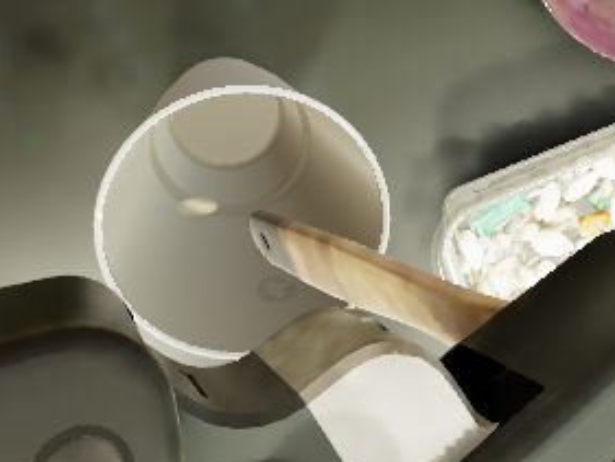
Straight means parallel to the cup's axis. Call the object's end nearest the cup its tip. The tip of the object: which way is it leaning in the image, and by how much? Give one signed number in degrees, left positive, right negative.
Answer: 11°
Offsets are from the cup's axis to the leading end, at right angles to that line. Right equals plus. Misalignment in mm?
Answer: 4.0 mm
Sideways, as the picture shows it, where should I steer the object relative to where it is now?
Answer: Further left
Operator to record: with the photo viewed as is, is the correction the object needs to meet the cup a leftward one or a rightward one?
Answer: Leftward
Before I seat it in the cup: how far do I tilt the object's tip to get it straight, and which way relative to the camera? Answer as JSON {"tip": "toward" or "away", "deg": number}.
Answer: {"tip": "toward", "deg": 12}
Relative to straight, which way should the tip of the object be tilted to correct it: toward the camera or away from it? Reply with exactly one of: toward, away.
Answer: toward
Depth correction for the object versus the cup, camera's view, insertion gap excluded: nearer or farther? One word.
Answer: farther
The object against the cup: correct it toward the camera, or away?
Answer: away
